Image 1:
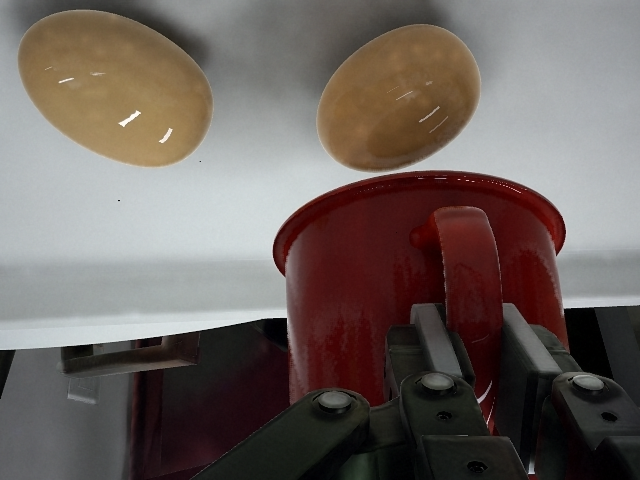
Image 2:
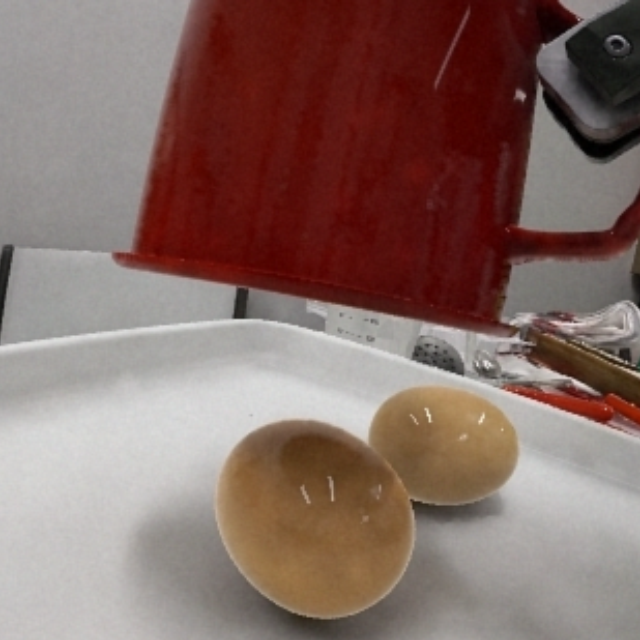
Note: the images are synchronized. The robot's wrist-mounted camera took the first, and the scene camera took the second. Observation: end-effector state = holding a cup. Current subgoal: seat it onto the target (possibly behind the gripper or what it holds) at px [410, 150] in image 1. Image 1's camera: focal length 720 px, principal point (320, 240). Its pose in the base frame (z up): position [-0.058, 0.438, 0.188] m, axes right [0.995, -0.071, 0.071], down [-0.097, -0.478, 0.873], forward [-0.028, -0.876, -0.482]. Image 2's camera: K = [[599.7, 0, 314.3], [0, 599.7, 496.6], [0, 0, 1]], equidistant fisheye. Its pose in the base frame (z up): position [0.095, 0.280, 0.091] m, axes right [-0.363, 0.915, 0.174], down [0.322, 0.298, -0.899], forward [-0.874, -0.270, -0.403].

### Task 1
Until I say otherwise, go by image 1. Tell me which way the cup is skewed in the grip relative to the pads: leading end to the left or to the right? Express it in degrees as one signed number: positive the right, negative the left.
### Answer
-2
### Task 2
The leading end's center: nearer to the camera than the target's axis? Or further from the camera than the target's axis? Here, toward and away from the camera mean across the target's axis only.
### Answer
further
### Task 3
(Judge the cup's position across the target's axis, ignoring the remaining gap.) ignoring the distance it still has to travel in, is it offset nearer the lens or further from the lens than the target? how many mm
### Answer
further from the lens, 9.3 mm
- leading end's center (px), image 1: (414, 243)
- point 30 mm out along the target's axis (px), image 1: (423, 228)
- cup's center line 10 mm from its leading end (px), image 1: (417, 271)
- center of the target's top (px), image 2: (329, 432)
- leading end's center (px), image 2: (316, 296)
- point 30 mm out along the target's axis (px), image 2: (353, 304)
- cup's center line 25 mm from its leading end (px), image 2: (336, 190)
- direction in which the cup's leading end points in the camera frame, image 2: [-0.18, 0.92, 0.35]
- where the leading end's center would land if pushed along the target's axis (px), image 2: (295, 419)
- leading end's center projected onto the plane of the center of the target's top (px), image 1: (402, 167)
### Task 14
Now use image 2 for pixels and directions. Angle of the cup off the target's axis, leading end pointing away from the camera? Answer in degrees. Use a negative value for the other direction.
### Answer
-3
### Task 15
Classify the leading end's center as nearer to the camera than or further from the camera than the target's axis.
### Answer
further
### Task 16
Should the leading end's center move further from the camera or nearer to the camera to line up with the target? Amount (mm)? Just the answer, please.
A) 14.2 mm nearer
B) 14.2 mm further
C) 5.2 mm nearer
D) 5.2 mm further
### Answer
C
